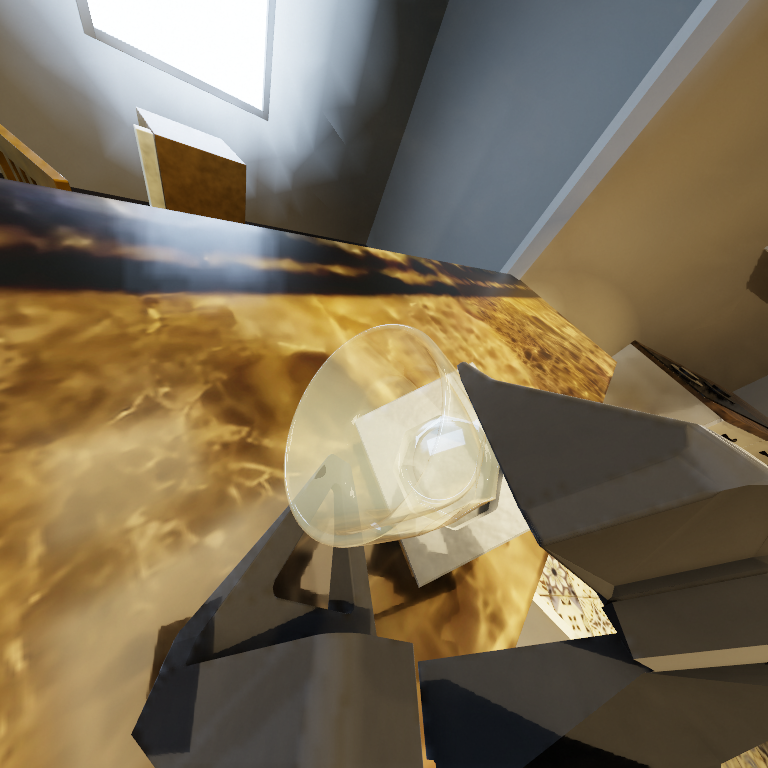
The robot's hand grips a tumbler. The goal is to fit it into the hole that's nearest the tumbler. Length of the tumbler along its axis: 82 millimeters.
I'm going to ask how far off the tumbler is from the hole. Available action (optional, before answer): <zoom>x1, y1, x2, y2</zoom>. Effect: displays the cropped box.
<zoom>240, 340, 600, 700</zoom>
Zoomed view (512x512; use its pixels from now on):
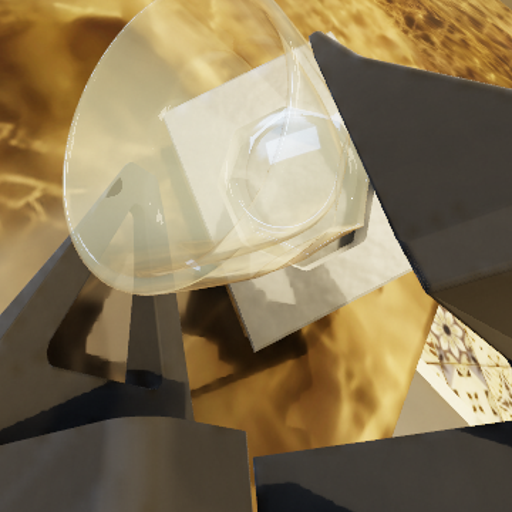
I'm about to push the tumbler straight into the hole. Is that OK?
No. Tilt the tumbler's tail end 27° right and 3° toward the bottom of the picture, pivoting on its leading end. Then push it straight in.
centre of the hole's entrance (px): [293, 179]
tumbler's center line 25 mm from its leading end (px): [265, 157]
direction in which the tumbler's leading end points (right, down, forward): [0.62, 0.41, 0.67]
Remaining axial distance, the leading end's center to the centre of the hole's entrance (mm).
Hard to tell from nearly end-on: probably 5 to 24 mm. A side view would settle it.
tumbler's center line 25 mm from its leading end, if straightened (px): [298, 157]
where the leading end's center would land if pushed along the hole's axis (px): [294, 179]
